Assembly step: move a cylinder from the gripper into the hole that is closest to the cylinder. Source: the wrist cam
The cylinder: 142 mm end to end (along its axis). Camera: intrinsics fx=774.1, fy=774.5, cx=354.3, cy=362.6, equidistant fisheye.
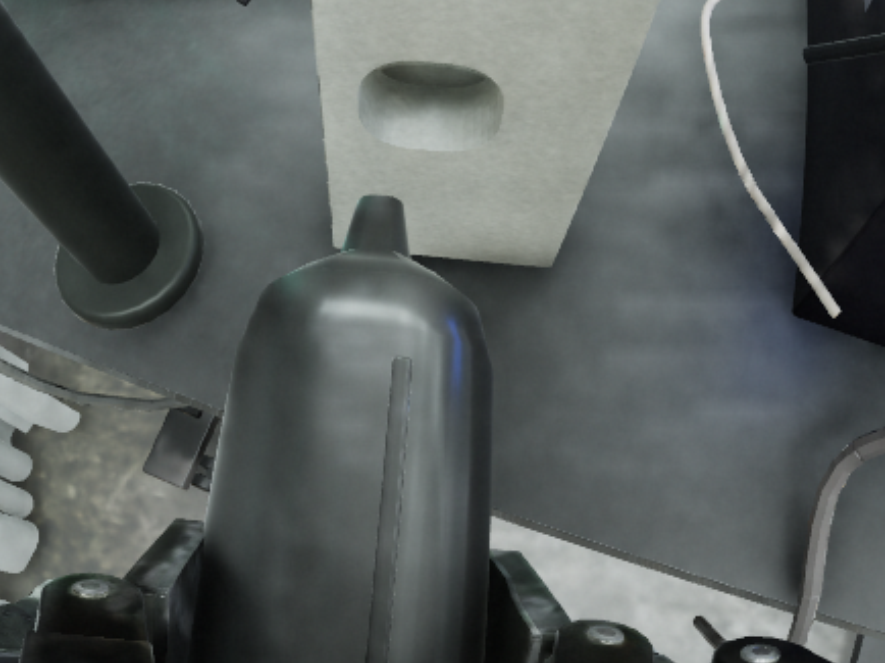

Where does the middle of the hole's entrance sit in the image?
(430, 109)

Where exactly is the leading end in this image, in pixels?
(380, 207)

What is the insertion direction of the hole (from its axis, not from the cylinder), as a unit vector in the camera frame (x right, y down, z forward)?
[0.11, -0.93, 0.35]

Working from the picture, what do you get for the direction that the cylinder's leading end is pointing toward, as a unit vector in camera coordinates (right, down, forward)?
[0.09, -0.91, 0.39]

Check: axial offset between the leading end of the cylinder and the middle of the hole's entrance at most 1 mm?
no

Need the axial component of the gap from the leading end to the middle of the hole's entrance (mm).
29.0

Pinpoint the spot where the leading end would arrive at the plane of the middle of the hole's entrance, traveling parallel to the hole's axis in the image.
(392, 98)

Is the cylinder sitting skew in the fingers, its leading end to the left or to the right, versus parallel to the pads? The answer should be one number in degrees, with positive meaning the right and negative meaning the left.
+0.4

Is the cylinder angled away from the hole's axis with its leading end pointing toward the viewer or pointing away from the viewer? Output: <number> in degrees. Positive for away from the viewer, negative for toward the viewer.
+2.8

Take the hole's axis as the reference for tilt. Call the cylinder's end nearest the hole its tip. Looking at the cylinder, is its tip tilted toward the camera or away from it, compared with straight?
away

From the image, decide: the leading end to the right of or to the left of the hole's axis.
left

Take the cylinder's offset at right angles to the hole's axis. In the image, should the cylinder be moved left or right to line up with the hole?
Right

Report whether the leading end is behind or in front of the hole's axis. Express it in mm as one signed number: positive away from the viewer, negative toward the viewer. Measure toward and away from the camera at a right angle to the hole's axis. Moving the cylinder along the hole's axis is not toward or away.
-2.4

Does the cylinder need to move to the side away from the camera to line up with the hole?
Yes

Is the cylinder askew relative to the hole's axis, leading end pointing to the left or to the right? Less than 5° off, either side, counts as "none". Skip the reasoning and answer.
none
